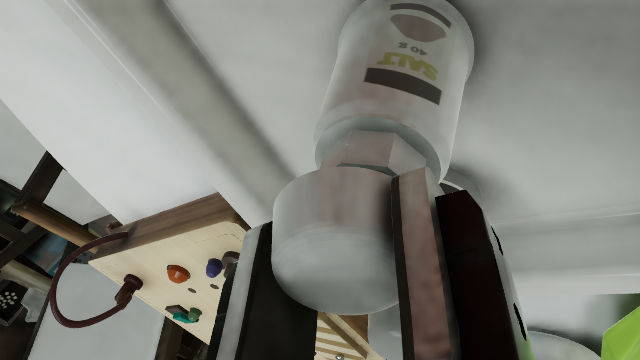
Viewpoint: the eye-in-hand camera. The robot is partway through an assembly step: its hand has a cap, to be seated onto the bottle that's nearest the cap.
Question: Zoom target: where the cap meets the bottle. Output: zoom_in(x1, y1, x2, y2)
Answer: zoom_in(210, 70, 490, 350)
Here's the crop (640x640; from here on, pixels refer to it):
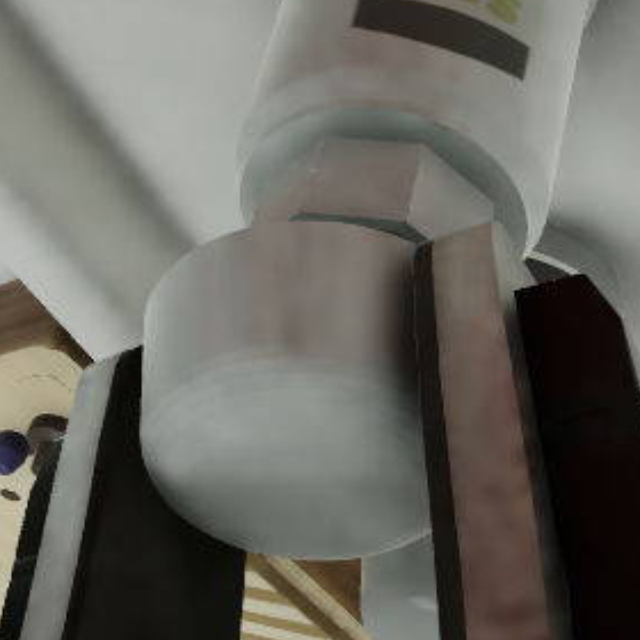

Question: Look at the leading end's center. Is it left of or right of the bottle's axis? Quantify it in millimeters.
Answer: 3.2 mm left

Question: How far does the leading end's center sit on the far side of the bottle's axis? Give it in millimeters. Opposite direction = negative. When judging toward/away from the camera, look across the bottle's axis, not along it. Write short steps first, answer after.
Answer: Leading end at [313, 344], bottle at [358, 301]
Gap along the axis ≈ 9.8 mm
Pushed straight on, it lands at [334, 269]
Its miss has a component of 25.0 px toward the camera
Scale that way ≈ 6.34 px/mm
Offset = 25.0 / 6.34 = 3.9 mm
So: -3.9

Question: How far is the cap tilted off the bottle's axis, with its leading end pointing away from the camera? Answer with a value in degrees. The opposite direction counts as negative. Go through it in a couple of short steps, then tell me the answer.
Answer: Leading end at [313, 344]
10 mm back along its center line: [309, 432]
If it were straight, that would be at [288, 432]
The difference has a component of 3.4 px toward the camera
At about 6.06 px/mm, that's 3.4 / 6.06 = 0.6 mm
Its rear end leans asin(0.6 / 10) = 3° that way, so its leading end points away from the camera
So: 3

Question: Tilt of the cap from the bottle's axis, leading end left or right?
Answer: left

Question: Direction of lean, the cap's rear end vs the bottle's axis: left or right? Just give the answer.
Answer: right

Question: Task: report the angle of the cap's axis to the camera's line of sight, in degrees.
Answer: 51

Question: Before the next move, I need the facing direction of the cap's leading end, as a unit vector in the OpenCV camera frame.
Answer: [0.08, -0.71, 0.70]

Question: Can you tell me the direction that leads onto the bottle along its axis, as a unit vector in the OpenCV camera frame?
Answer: [0.26, -0.71, 0.65]

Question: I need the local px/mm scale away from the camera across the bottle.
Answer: 6.2
